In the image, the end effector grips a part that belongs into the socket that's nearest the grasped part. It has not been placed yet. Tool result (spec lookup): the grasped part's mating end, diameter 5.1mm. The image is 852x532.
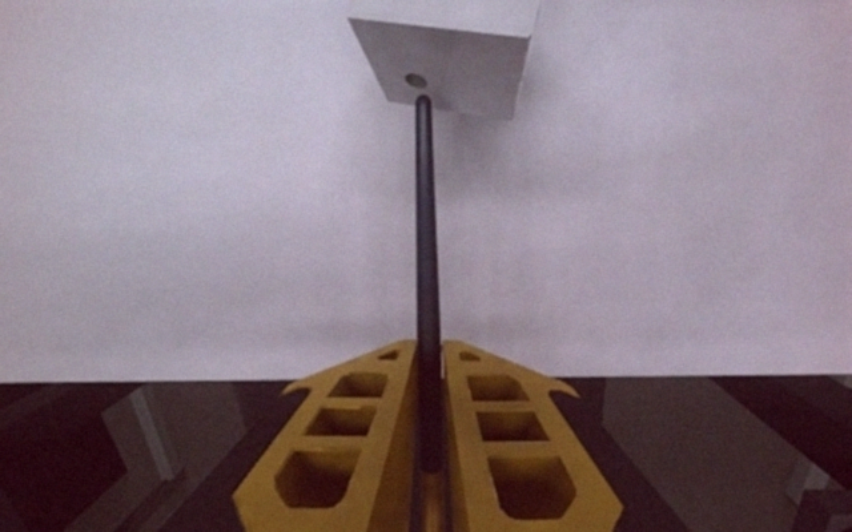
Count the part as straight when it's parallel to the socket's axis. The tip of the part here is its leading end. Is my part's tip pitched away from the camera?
No.

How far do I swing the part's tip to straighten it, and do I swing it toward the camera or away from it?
5°, away from the camera

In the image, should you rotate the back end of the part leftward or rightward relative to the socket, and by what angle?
Leftward, 16°

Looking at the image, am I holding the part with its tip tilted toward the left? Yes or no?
Yes

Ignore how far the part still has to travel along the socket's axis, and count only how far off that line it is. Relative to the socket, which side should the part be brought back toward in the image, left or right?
Left
